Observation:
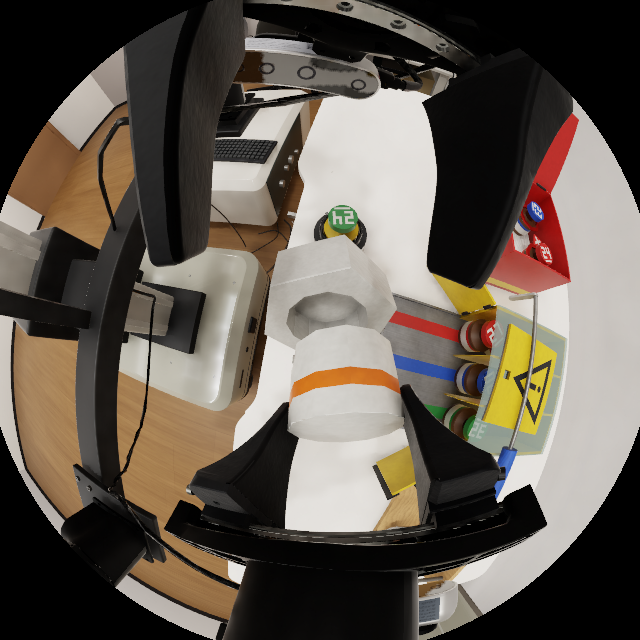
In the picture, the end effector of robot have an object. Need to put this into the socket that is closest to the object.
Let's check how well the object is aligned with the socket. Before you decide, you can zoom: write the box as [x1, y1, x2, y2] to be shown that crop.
[160, 260, 460, 560]
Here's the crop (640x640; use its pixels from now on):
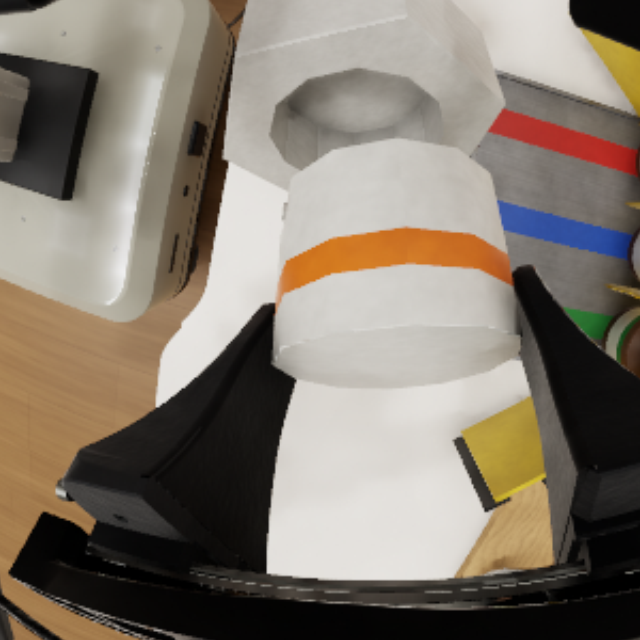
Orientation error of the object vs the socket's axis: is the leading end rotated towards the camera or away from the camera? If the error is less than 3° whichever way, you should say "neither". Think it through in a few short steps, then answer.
If it were straight, the object would be seen about 58° from end-on
It's seen about 58° from end-on
Its rear end leans 58 - 58 = 0°
Answer: neither
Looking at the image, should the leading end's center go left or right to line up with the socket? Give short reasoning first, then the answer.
Leading end at (389, 206), socket at (357, 134)
Gap along the axis ≈ 40.2 mm
Pushed straight in, it lands at (381, 109)
Its miss has a component of 25.2 px right
Scale that way ≈ 2.77 px/mm
Offset = 25.2 / 2.77 = 9.1 mm
Answer: Left
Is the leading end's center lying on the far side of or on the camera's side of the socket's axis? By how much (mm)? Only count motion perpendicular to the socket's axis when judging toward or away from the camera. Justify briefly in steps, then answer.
Leading end at (389, 206), socket at (357, 134)
Gap along the axis ≈ 40.2 mm
Pushed straight in, it lands at (381, 109)
Its miss has a component of 23.3 px towards the camera
Scale that way ≈ 1.85 px/mm
Offset = 23.3 / 1.85 = 12.6 mm
Answer: Camera's side, 12.6 mm
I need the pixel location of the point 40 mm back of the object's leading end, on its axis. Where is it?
(397, 334)
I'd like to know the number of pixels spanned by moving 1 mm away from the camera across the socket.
1.8
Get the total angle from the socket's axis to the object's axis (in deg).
1°
